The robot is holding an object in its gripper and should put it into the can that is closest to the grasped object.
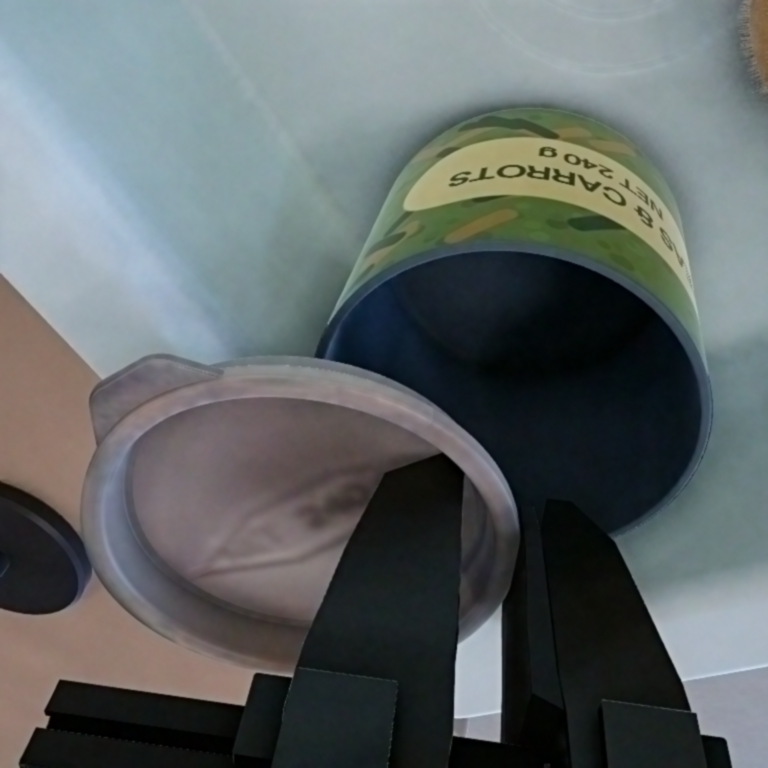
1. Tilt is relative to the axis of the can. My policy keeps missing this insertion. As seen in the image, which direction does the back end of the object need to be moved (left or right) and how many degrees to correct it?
Left, 10 degrees

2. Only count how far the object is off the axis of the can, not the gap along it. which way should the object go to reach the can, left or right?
right

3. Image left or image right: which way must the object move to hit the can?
Image right

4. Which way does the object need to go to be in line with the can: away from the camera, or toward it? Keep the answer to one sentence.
It needs to go toward the camera.

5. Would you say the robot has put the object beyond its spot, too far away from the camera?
Yes

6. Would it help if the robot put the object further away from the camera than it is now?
No
